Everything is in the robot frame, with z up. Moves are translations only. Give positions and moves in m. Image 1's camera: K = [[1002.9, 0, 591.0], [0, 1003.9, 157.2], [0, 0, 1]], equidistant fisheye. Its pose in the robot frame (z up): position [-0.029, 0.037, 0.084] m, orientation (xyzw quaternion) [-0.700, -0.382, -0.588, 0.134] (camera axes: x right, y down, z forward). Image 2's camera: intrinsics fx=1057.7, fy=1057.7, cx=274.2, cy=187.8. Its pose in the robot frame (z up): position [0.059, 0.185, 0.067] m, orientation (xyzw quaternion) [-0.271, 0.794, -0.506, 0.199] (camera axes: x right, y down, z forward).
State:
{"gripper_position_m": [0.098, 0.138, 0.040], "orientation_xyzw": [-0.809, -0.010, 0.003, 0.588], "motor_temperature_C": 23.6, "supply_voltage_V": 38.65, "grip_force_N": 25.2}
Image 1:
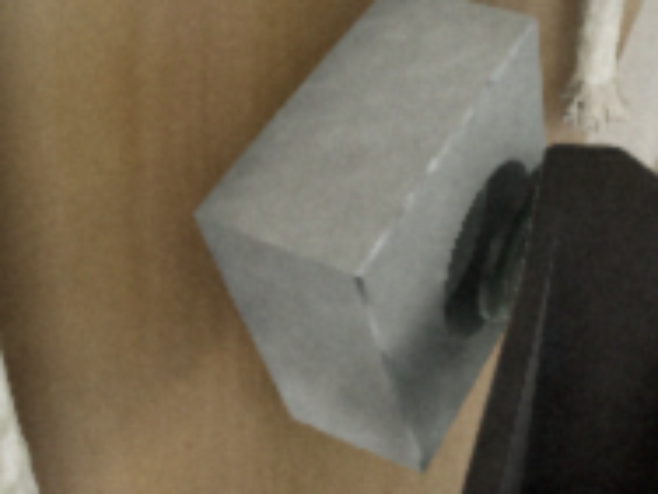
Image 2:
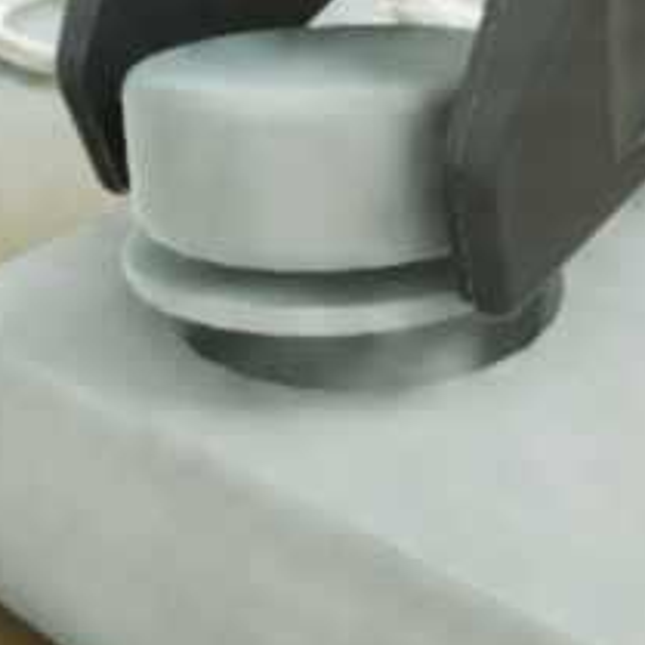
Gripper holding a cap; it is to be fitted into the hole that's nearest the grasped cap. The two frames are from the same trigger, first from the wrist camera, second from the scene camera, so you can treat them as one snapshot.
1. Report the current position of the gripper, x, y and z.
[0.098, 0.138, 0.040]
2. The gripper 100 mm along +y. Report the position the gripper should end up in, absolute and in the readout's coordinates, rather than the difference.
[0.098, 0.238, 0.040]
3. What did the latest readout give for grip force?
25.2 N
